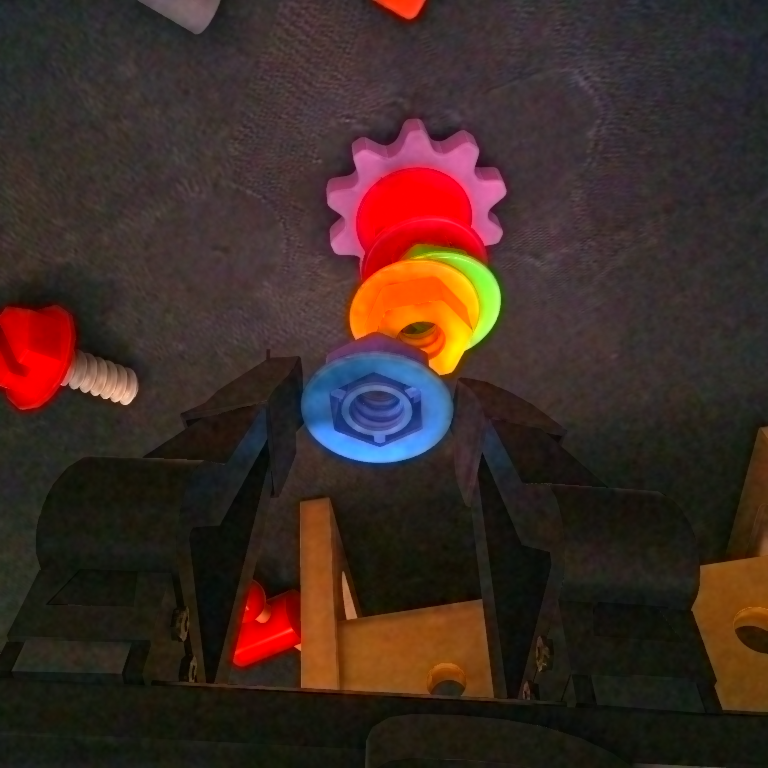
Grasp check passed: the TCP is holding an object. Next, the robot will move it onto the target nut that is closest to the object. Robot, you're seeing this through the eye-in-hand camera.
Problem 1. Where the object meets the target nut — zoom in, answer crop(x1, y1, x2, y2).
crop(220, 230, 530, 540)
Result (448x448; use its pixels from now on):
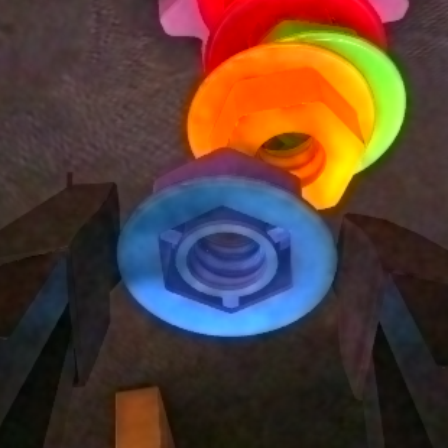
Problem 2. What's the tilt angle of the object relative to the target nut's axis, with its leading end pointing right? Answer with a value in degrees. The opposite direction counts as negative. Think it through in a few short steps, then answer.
Leading end at (229, 210)
10 mm back along its center line: (227, 252)
If it were straight, that would be at (234, 251)
The difference has a component of 7.4 px left
At about 6.31 px/mm, that's 7.4 / 6.31 = 1.2 mm
Its back end leans asin(1.2 / 10) = 7° that way, so its leading end points right
So: 7
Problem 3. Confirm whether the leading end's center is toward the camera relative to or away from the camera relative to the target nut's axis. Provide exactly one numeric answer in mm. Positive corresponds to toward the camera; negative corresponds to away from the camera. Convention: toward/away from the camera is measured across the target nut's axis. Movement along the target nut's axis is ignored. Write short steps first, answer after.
Leading end at (229, 210), target nut at (290, 163)
Gap along the axis ≈ 11.9 mm
Pushed straight on, it lands at (223, 166)
Its miss has a component of 8.1 px toward the camera
Scale that way ≈ 4.51 px/mm
Offset = 8.1 / 4.51 = 1.8 mm
So: 1.8
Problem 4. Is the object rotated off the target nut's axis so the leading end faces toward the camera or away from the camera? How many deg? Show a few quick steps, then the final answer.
If it were straight, the object would be seen about 41° from end-on
It's seen about 42° from end-on
Its back end leans 42 - 41 = 1° away from the camera, so its leading end points toward the camera
So: toward, 1°
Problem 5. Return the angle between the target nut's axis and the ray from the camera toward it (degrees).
39°
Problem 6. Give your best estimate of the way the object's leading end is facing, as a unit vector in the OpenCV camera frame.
[0.03, -0.67, 0.74]
